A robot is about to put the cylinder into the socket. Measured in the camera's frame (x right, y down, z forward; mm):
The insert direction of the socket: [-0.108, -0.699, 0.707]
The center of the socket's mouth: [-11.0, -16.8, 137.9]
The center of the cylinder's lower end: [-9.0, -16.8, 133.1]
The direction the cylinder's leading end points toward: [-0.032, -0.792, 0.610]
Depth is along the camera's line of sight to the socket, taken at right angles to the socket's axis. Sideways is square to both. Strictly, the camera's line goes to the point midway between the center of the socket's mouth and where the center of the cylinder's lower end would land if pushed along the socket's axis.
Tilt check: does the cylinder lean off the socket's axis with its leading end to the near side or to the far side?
Near side

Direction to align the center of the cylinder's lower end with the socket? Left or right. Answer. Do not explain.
Left

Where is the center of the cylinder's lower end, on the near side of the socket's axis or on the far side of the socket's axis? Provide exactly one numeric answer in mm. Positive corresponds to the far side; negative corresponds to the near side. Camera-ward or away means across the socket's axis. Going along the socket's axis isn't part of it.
-3

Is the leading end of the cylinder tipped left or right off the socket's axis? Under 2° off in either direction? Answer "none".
Right
